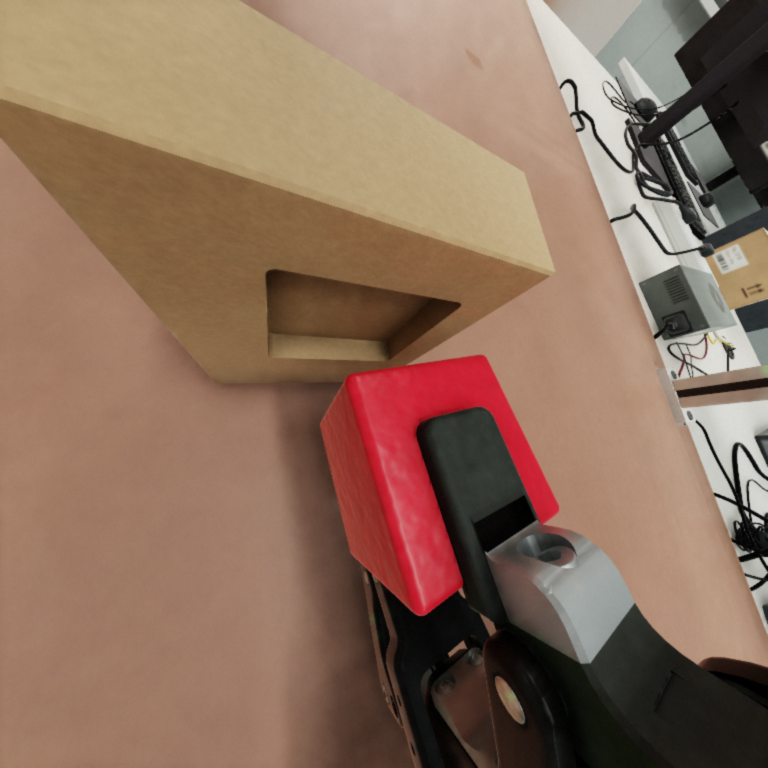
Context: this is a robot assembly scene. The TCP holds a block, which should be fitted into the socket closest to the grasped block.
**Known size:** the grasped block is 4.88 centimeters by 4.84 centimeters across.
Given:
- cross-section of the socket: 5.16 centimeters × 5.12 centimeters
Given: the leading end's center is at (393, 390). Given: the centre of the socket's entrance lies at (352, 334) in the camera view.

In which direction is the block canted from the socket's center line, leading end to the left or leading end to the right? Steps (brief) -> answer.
Leading end at (393, 390)
30 mm back along its center line: (422, 473)
If it were straight, that would be at (404, 476)
The difference has a component of 17.2 px to the right
At about 2.96 px/mm, that's 17.2 / 2.96 = 5.8 mm
Its rear end leans asin(5.8 / 30) = 11° that way, so its leading end points to the left
Answer: Left

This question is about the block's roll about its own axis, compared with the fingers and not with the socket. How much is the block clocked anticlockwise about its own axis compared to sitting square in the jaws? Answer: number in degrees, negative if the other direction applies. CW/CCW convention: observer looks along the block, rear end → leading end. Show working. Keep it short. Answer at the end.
Across its leading end, its midline runs from (328, 403) to (443, 380)
Square in the fingers, that would run from (328, 403) to (443, 380)
So it's rolled about 0°
Answer: 0

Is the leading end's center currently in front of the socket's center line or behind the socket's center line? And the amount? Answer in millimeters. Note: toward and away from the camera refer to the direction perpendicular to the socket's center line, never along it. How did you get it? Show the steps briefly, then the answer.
Leading end at (393, 390), socket at (352, 334)
Gap along the axis ≈ 18.7 mm
Pushed straight in, it lands at (387, 343)
Its miss has a component of 12.2 px away from the viewer
Scale that way ≈ 1.12 px/mm
Offset = 12.2 / 1.12 = 10.9 mm
Answer: Behind, 10.9 mm

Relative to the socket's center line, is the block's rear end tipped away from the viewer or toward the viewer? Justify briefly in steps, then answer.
If it were straight, the block would be seen about 80° from end-on
It's seen about 76° from end-on
Its rear end leans 80 - 76 = 4° toward the viewer, so its leading end points away from the viewer
Answer: Toward

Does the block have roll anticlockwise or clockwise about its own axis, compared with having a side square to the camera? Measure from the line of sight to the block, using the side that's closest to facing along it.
Clockwise

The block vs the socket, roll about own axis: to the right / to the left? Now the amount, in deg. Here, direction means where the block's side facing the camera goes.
Left, 1°

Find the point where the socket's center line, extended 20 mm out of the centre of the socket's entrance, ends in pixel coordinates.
(358, 392)

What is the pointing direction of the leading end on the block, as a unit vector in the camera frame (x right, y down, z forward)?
[-0.31, -0.91, 0.28]

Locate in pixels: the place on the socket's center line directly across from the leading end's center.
(357, 388)
